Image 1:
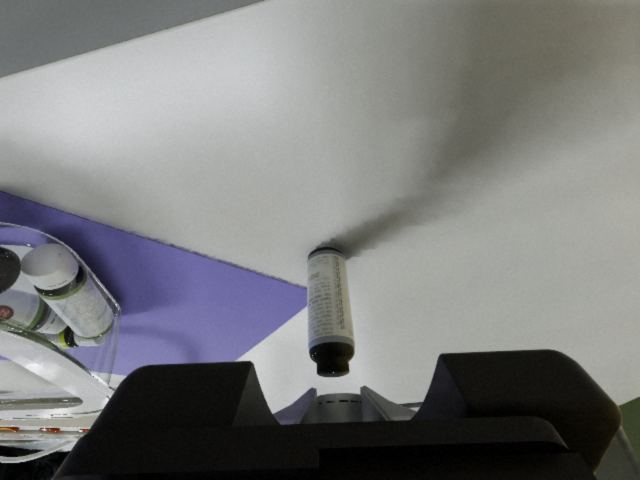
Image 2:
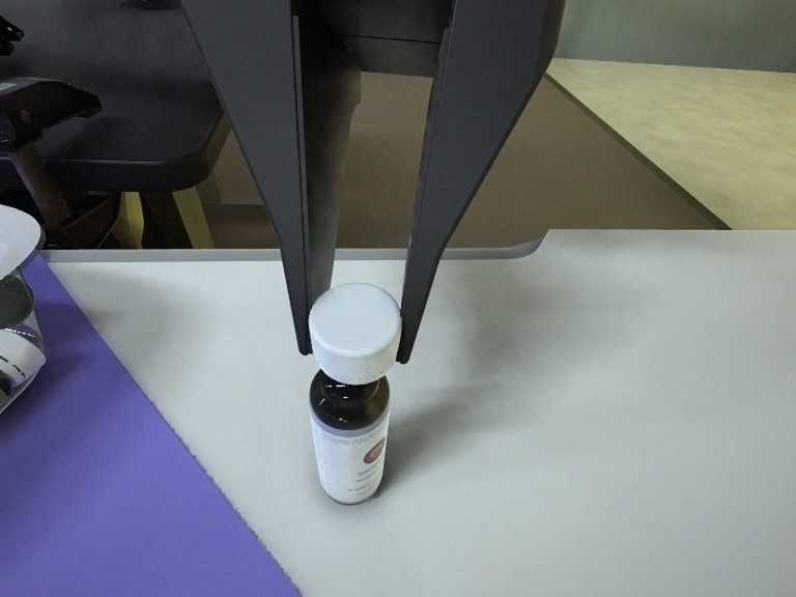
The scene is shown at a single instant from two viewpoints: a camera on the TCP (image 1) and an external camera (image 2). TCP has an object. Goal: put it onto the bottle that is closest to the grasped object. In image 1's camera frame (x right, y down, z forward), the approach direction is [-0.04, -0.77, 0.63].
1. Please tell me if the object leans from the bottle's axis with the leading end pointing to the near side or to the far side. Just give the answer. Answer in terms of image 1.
near side

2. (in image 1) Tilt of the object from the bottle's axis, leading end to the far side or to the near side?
near side

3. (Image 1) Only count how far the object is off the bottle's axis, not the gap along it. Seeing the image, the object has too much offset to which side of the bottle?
The right

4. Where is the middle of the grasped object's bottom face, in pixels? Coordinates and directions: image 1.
(339, 396)

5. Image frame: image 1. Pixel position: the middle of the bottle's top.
(333, 372)

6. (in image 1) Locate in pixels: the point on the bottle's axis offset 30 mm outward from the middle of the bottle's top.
(337, 444)

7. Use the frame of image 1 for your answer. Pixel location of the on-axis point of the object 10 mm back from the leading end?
(340, 420)

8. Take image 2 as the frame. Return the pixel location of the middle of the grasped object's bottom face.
(357, 347)

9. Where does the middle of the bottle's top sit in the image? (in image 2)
(349, 371)

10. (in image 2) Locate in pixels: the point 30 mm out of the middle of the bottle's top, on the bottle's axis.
(348, 291)

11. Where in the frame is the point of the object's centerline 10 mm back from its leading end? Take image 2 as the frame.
(355, 324)

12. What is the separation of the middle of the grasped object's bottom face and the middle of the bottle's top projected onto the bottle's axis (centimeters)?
1.08 cm

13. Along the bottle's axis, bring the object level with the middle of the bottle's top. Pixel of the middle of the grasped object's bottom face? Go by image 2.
(357, 372)

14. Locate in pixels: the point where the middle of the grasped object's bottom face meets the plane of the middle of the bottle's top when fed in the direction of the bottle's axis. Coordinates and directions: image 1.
(337, 372)
